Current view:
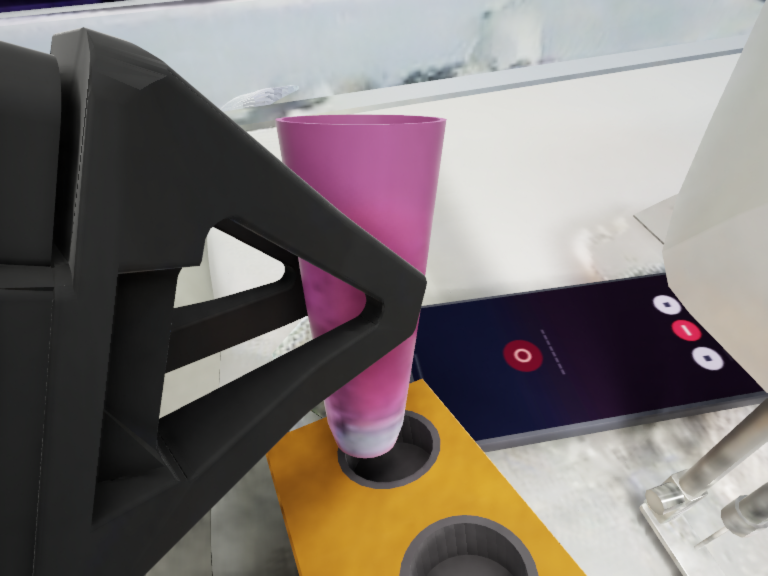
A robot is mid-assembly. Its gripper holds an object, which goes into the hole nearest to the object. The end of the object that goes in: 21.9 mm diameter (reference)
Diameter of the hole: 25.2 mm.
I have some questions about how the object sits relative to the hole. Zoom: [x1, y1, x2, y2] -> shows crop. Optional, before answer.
[120, 186, 510, 576]
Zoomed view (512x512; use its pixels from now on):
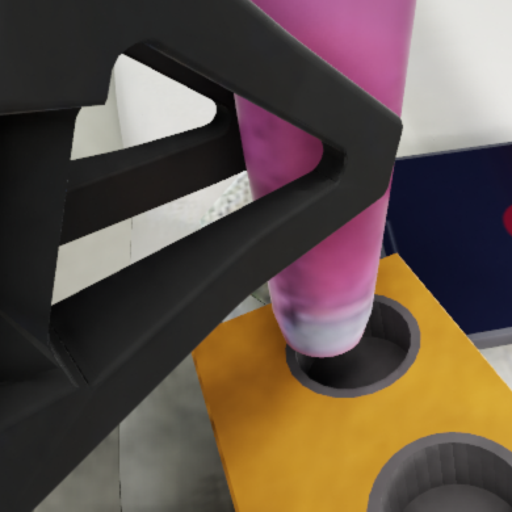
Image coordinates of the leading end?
(322, 329)
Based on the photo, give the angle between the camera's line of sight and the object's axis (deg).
51 degrees
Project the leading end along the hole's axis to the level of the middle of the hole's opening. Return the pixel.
(326, 344)
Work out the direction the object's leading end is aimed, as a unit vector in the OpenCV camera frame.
[0.00, 0.92, 0.38]
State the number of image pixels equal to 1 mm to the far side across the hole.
3.5
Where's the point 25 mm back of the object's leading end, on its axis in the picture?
(321, 228)
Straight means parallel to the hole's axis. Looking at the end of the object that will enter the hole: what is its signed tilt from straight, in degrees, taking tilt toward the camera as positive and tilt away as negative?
4°
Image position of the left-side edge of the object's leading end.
(281, 333)
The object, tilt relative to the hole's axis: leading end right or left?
Left
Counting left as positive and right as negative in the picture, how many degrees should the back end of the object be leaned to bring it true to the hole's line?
9°
